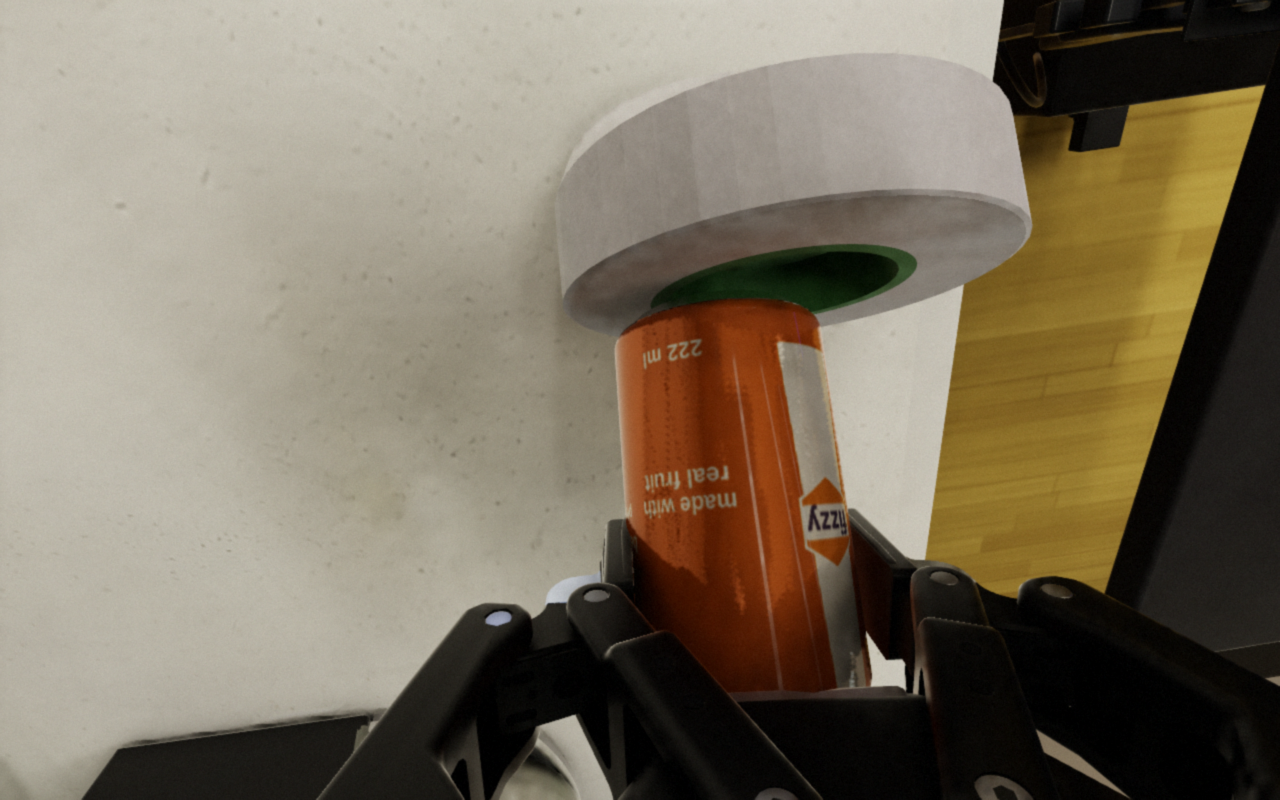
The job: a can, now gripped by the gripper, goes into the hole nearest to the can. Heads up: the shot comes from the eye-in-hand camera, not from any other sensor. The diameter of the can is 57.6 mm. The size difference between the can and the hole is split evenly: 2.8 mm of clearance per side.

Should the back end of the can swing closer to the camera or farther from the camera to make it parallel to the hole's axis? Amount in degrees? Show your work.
If it were straight, the can would be seen about 77° from end-on
It's seen about 71° from end-on
Its back end leans 77 - 71 = 6° closer to the camera, so its leading end points farther from the camera
Answer: 6° farther
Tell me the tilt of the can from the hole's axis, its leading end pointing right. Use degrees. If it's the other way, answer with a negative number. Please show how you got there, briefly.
Leading end at (713,321)
50 mm back along its center line: (731,497)
If it were straight, that would be at (732,497)
The difference has a component of 0.1 px right
At about 3.69 px/mm, that's 0.1 / 3.69 = 0.0 mm
Its back end leans asin(0.0 / 50) = 0° that way
Answer: 0
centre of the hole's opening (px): (777,293)
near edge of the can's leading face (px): (704,290)
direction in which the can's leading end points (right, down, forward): [-0.07, -0.97, 0.21]
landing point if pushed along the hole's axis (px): (711,303)
